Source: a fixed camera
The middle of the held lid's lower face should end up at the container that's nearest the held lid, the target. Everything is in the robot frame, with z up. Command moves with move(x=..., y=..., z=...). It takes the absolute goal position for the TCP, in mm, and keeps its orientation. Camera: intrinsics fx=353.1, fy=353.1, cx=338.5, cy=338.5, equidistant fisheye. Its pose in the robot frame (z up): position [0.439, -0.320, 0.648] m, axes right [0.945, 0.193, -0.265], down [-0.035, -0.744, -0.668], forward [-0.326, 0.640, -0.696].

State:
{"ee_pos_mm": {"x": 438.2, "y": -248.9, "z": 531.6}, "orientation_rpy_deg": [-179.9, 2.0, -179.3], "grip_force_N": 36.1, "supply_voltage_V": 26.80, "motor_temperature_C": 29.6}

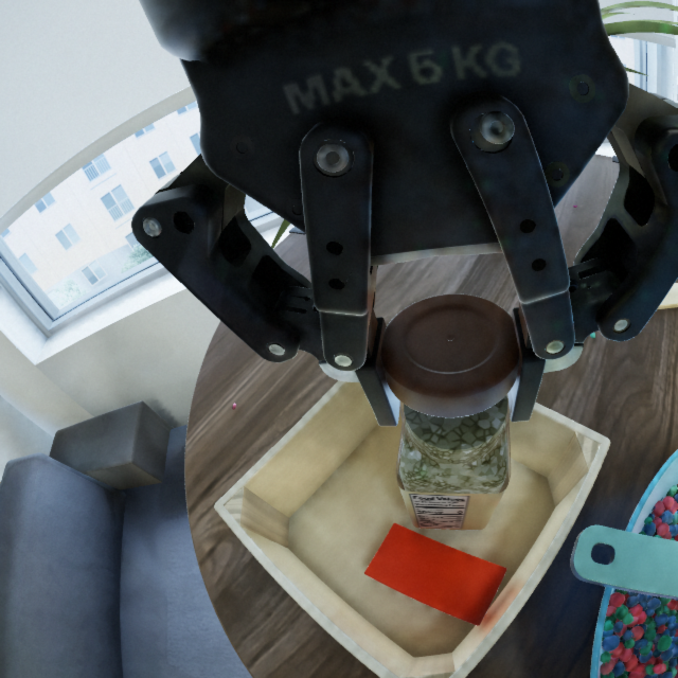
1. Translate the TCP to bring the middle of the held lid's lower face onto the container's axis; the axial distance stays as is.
move(x=439.6, y=-261.2, z=531.6)

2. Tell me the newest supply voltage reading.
26.80 V

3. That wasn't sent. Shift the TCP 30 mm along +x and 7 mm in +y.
move(x=468.2, y=-241.9, z=531.6)
